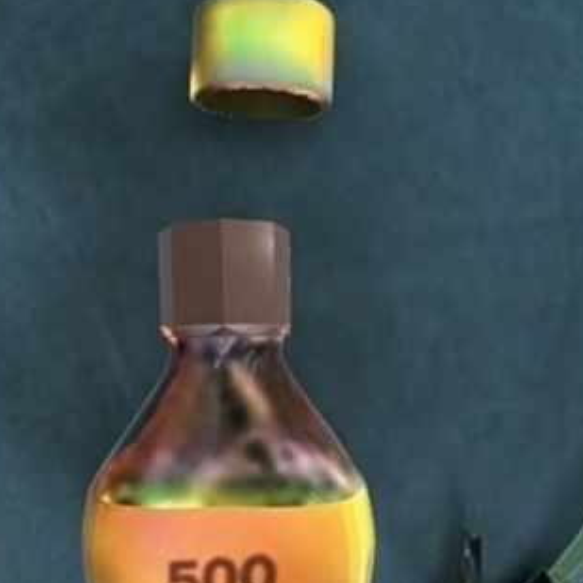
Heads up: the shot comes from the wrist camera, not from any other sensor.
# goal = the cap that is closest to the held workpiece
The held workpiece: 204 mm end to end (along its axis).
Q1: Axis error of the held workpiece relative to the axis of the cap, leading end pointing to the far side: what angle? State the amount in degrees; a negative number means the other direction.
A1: 9
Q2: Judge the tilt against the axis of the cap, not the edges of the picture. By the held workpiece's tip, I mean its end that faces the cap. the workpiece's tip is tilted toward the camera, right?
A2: no
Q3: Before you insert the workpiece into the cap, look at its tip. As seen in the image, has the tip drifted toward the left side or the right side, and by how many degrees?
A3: The left side, 4 degrees
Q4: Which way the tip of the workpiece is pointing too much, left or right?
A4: It points too much to the left.
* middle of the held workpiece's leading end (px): [223, 231]
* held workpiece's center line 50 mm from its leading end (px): [227, 454]
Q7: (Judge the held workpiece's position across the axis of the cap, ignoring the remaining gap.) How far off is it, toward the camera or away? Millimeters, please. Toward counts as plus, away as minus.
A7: +15.9 mm
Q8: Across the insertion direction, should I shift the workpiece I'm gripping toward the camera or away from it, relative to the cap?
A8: I should shift it away from the camera.
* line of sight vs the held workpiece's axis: 79°
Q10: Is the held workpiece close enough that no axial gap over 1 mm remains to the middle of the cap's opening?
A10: no
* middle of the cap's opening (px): [260, 105]
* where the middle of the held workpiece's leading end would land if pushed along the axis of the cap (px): [230, 84]
